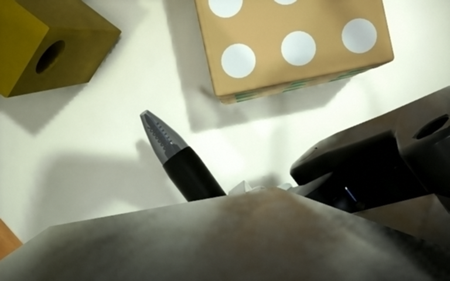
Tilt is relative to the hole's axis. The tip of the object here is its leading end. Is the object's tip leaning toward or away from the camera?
It's leaning away from the camera.
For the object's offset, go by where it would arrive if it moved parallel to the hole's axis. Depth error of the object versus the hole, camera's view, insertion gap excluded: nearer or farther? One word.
farther
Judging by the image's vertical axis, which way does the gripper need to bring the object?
Down
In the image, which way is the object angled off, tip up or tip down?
Tip up
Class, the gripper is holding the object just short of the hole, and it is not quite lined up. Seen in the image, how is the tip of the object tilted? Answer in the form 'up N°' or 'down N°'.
up 16°
